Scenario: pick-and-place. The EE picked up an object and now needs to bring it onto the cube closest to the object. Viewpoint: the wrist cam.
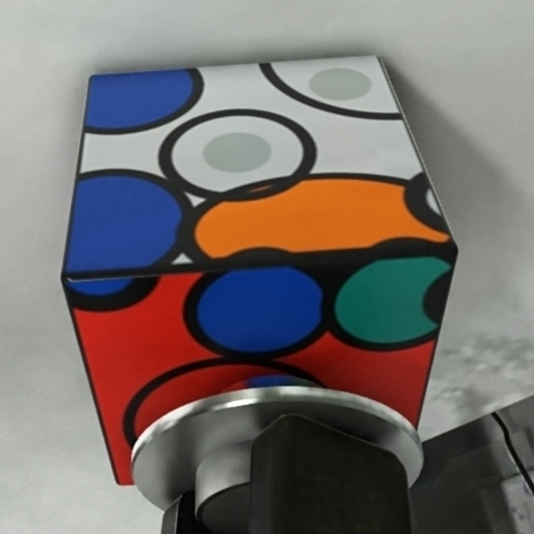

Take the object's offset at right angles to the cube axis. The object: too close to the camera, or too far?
Too far
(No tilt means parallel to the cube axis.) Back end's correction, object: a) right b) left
a
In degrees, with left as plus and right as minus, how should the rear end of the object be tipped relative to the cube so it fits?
-2.8°
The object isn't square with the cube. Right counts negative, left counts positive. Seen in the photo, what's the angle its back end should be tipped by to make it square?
-2.8°
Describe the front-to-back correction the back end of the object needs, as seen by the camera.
Leaning toward the camera
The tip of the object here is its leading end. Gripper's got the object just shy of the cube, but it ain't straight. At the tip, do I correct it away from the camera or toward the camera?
Away
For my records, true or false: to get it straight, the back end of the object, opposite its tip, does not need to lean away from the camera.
True
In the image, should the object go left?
Yes
